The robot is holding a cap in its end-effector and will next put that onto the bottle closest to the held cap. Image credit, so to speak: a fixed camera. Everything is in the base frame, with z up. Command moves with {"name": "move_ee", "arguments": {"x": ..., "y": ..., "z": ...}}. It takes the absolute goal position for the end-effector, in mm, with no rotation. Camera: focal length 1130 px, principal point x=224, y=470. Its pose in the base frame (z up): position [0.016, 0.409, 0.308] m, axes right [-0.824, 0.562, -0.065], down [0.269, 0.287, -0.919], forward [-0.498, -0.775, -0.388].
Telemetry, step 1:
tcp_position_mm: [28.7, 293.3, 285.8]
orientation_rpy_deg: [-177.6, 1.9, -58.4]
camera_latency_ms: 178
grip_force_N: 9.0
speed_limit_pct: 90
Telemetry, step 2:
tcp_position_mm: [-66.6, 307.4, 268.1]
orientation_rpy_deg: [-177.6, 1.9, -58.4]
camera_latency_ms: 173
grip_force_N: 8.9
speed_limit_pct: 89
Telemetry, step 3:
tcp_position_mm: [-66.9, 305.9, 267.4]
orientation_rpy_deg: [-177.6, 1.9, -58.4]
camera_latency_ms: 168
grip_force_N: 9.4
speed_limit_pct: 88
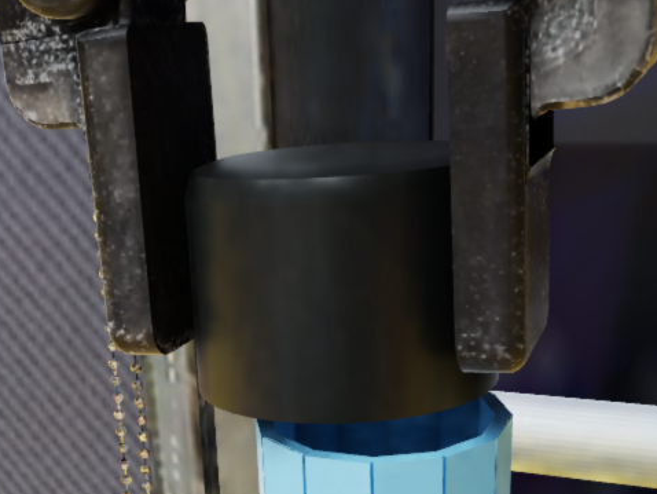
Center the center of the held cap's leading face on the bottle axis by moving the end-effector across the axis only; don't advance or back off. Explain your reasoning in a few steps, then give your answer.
Now at [-66.9, 305.9, 267.4]
Move by [-1.4, 4.9, 0.0]
x: -66.9 - 1.4 = -68.3
y: 305.9 + 4.9 = 310.8
z: 267.4 + 0.0 = 267.4
Answer: {"name": "move_ee", "arguments": {"x": -68.3, "y": 310.8, "z": 267.4}}
